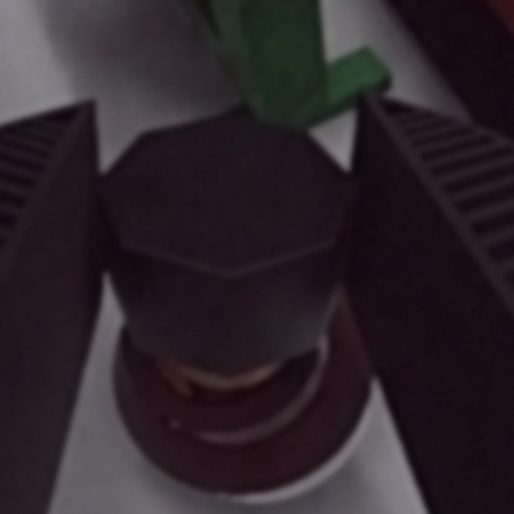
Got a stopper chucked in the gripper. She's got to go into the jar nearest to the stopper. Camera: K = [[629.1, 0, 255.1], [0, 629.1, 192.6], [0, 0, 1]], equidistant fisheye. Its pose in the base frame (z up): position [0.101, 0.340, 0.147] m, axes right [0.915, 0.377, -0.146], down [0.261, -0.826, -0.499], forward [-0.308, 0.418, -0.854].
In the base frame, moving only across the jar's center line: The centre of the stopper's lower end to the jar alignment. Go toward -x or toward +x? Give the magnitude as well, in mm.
-x, 3.9 mm
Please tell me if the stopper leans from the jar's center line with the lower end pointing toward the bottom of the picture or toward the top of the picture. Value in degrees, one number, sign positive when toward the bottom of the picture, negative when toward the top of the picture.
23
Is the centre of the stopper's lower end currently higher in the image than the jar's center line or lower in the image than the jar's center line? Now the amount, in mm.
Lower, 3.5 mm
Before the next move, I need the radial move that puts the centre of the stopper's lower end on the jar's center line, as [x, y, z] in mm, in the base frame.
[-3.9, 2.1, 0.0]
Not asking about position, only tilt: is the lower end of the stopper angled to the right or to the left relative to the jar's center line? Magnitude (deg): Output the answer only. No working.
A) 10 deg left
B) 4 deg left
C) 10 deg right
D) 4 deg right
A
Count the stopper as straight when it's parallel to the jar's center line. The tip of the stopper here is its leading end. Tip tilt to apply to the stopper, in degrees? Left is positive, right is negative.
-10°
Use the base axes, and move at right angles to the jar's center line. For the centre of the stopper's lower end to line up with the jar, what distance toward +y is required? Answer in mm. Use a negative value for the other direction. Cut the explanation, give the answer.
2.1
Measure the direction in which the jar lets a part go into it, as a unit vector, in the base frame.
[0.00, 0.00, -1.00]
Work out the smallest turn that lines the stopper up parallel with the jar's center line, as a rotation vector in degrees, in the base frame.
[25, 0, 0]
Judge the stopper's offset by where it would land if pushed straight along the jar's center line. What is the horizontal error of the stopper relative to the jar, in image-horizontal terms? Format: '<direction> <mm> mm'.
right 2.8 mm
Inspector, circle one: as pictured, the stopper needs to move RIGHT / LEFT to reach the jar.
Left
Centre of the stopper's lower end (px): (226, 337)
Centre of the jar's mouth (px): (218, 331)
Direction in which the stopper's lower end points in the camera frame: [-0.03, 0.80, 0.60]
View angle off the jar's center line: 21 deg
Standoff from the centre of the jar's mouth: 7.5 mm
